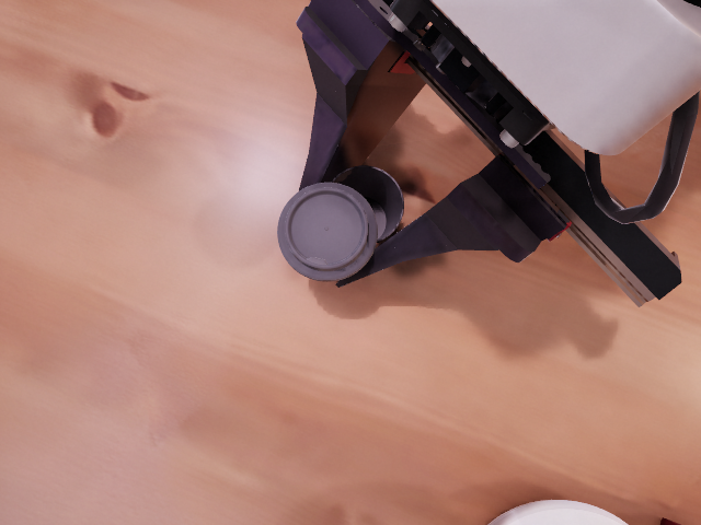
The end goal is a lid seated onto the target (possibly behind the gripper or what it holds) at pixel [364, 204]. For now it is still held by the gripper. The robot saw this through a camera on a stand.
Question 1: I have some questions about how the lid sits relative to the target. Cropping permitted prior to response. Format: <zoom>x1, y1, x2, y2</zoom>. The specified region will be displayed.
<zoom>190, 100, 440, 350</zoom>
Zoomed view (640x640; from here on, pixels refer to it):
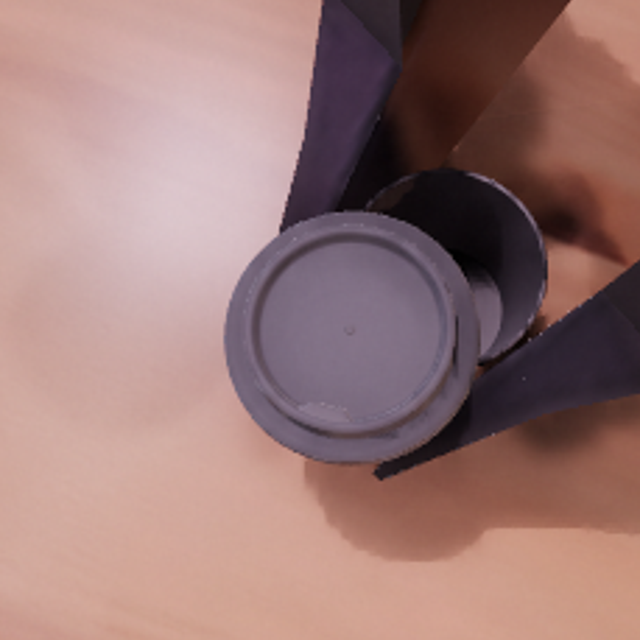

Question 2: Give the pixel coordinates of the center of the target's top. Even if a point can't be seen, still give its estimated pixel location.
[445, 268]

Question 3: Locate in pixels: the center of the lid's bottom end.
[352, 339]

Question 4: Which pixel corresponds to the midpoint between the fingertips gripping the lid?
[334, 398]

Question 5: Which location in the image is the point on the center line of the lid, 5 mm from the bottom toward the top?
[350, 331]

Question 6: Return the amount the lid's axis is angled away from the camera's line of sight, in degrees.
13.1 deg

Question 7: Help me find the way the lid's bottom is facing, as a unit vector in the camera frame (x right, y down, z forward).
[0.02, 0.16, 0.99]

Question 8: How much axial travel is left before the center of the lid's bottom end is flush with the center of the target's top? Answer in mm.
Can't tell exactly from nearly end-on: probably 0 to 20 mm. A look from the side would help.

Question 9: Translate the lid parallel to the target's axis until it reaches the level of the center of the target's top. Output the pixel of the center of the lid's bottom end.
[354, 346]

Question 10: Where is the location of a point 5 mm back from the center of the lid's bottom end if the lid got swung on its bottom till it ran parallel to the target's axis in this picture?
[351, 333]

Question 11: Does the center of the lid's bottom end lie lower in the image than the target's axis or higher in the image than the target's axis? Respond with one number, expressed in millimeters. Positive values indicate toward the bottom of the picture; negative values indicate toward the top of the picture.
11.8

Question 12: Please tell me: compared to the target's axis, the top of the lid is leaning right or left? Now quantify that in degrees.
left, 1.2 deg

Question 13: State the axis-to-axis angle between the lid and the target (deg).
4.0 deg

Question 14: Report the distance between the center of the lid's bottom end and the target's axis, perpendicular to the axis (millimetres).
17.9 mm
